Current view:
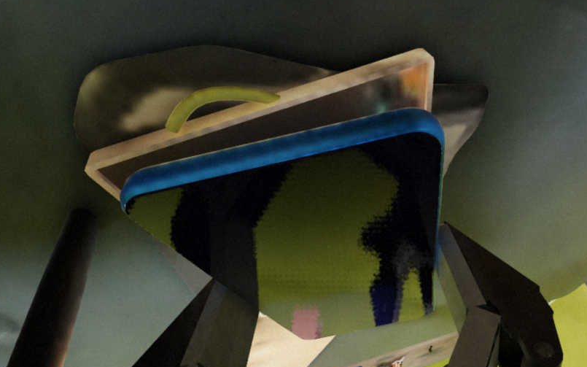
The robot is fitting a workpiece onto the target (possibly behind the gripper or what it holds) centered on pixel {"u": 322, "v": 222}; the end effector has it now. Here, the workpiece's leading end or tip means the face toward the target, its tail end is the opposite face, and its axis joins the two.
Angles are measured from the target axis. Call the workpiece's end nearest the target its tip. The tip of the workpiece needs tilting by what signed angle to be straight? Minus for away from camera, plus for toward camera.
-3°

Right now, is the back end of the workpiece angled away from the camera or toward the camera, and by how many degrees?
Away from the camera, 3 degrees

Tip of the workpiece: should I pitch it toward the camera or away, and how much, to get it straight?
Away, 3°

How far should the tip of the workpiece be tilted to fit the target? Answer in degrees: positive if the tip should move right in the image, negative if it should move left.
-12°

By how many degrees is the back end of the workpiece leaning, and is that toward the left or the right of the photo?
12°, toward the left.

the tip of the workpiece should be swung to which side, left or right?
left

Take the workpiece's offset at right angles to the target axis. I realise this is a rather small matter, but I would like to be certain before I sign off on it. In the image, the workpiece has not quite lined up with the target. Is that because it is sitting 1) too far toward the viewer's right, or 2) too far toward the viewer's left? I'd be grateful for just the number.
1
